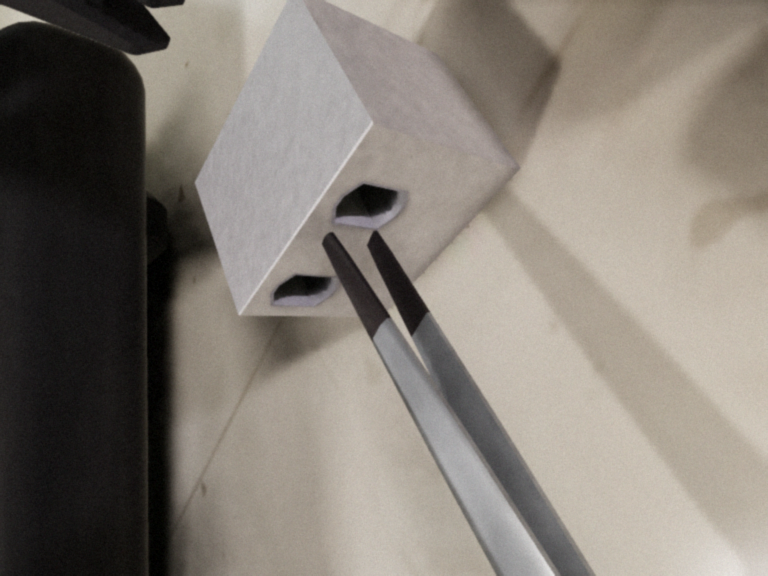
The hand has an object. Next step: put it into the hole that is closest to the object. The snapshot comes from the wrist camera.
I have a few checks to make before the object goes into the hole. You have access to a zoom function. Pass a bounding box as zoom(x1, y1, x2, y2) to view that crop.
zoom(170, 110, 490, 430)
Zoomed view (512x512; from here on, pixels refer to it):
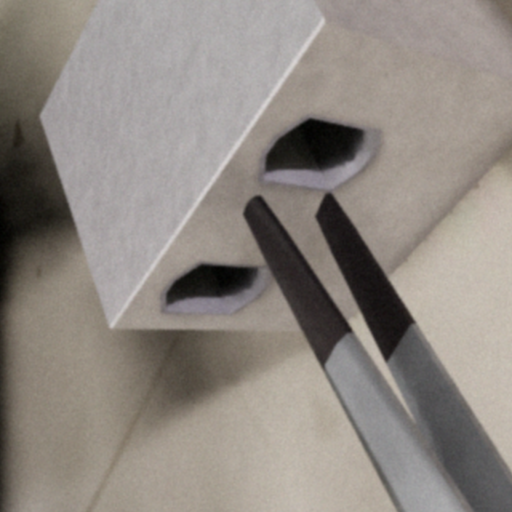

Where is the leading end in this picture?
(288, 206)

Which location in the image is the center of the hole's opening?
(320, 156)

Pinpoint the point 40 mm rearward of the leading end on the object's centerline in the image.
(402, 403)

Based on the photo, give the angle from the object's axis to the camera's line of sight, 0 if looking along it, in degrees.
52°

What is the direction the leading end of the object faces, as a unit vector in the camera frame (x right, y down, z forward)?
[-0.43, -0.73, 0.53]

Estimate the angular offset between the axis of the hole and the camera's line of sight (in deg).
54°

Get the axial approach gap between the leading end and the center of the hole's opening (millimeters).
4 mm

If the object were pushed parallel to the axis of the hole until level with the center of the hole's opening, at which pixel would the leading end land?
(280, 188)

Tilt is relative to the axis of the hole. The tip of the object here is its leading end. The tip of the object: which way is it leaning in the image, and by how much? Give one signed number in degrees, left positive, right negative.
3°

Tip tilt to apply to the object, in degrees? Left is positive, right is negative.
-3°

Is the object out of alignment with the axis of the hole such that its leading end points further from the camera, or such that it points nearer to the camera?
further

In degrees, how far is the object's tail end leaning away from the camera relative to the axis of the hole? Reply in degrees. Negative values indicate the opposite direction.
-4

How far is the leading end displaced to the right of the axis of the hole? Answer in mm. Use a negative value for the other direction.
-8

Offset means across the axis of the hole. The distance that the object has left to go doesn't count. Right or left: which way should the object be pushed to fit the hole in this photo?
It should be pushed to the right.

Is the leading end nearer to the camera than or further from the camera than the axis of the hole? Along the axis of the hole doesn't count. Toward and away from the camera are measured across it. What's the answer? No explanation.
further
